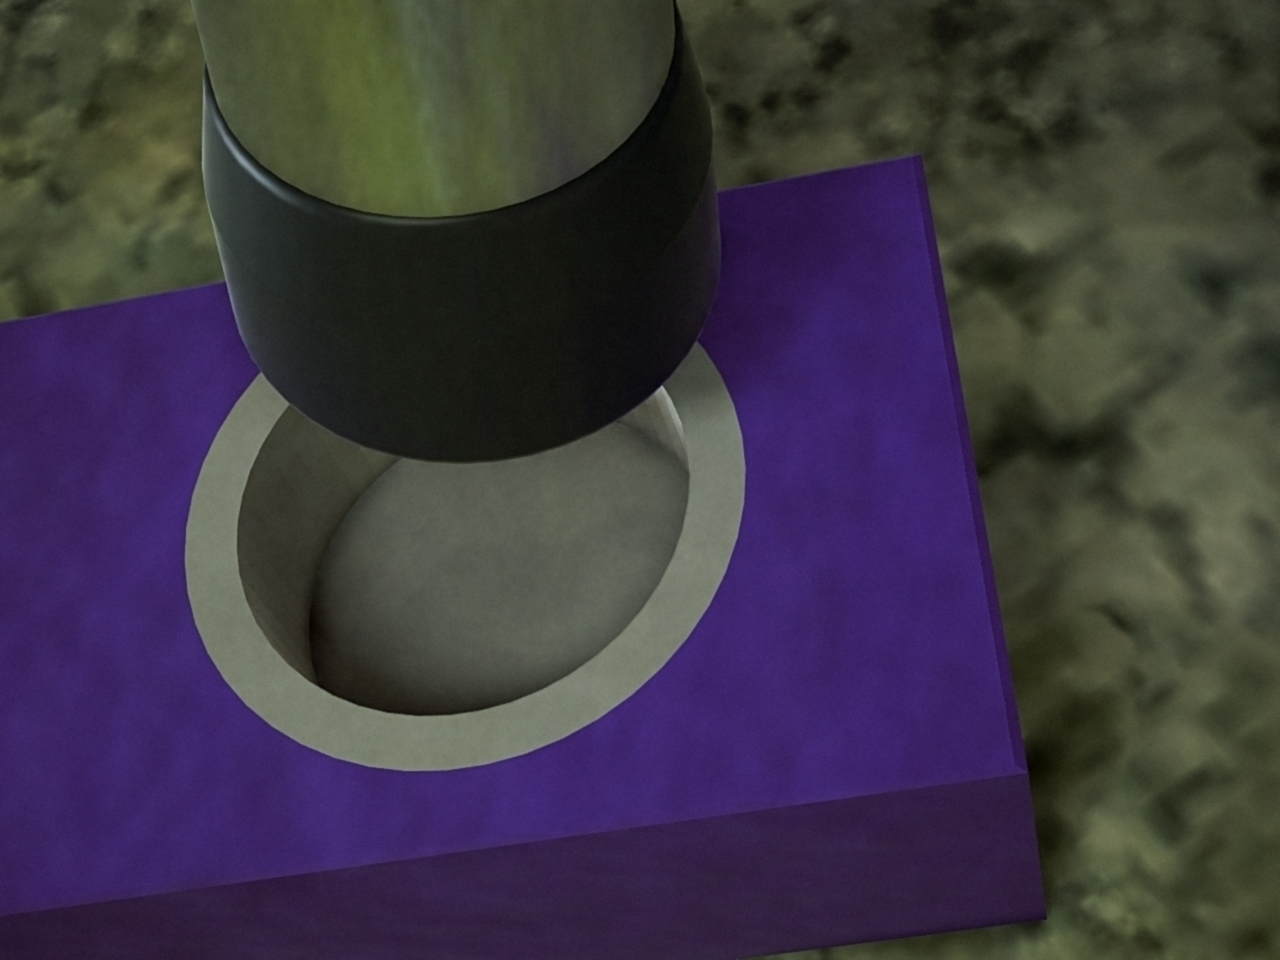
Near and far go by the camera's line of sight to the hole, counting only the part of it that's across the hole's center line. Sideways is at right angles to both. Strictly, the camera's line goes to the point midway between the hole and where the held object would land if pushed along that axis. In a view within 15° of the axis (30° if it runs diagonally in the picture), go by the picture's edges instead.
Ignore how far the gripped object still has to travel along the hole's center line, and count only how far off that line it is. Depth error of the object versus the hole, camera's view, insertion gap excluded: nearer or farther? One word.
farther
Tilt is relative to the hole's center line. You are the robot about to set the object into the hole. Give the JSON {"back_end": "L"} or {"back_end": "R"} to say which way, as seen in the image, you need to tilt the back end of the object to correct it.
{"back_end": "L"}
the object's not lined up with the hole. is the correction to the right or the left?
to the left
